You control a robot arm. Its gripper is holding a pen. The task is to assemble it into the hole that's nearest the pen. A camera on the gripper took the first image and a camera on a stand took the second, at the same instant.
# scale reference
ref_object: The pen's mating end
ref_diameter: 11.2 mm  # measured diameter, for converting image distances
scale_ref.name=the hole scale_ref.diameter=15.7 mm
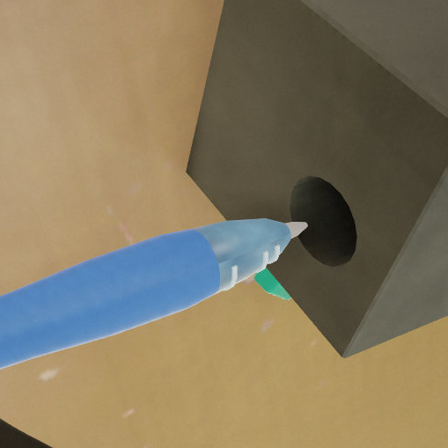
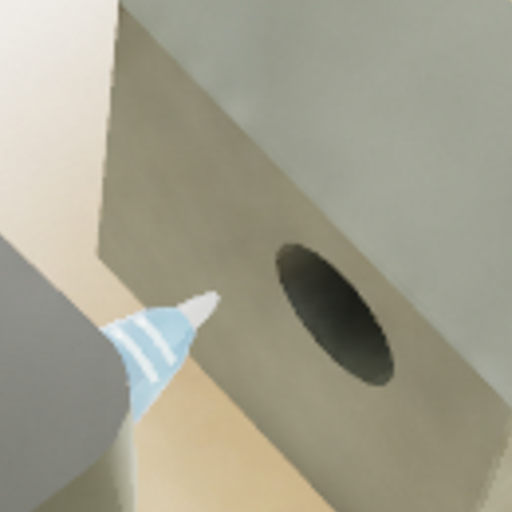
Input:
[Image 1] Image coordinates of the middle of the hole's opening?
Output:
(321, 221)
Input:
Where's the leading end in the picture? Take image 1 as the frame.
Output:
(305, 224)
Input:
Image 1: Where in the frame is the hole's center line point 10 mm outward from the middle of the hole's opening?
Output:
(271, 239)
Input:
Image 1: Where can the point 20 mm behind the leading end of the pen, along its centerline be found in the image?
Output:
(194, 264)
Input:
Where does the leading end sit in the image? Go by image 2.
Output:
(216, 295)
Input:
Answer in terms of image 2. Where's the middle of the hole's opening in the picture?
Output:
(334, 314)
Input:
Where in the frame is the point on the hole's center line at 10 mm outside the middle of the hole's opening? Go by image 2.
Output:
(251, 378)
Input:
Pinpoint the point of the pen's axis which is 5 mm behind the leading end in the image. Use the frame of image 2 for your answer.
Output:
(174, 327)
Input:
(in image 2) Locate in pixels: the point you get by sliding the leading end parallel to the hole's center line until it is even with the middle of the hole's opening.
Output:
(287, 242)
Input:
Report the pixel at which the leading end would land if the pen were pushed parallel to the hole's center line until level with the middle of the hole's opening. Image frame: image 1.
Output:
(350, 208)
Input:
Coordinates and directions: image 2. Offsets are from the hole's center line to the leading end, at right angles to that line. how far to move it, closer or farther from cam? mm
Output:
farther, 1.7 mm
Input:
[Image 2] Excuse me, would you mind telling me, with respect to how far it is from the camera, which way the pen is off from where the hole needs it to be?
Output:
Too near the camera
